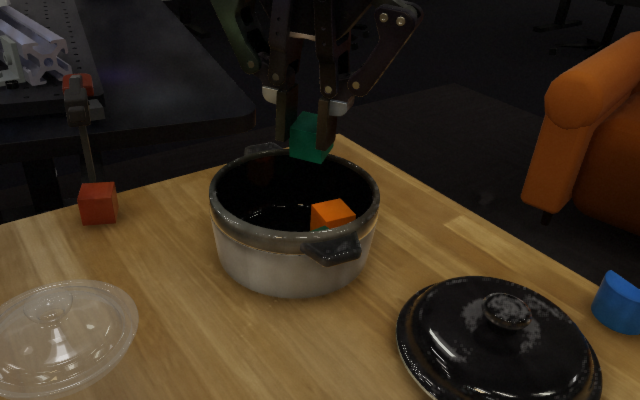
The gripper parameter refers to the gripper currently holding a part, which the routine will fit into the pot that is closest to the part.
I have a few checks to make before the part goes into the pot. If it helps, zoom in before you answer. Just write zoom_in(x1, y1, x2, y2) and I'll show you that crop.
zoom_in(170, 60, 460, 350)
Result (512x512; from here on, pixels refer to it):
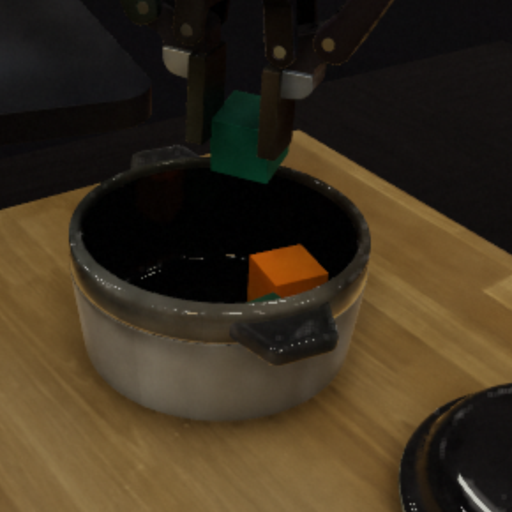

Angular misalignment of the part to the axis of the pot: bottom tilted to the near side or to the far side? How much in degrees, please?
7.5° to the far side

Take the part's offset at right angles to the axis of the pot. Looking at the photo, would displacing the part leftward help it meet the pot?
Yes

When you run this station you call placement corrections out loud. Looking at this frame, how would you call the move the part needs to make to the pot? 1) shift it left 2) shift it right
1

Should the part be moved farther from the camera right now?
No

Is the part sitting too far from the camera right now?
Yes

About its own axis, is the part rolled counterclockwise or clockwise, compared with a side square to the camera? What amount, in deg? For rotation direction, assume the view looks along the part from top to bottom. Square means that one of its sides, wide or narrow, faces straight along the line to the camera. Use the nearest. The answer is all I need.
22.9° clockwise

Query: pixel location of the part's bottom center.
(250, 162)

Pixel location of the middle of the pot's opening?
(221, 222)

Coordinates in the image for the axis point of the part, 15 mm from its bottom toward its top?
(250, 131)

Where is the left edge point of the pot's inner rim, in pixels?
(82, 215)

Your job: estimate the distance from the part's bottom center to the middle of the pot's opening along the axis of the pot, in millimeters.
17

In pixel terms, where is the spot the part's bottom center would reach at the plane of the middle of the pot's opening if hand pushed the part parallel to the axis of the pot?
(248, 197)
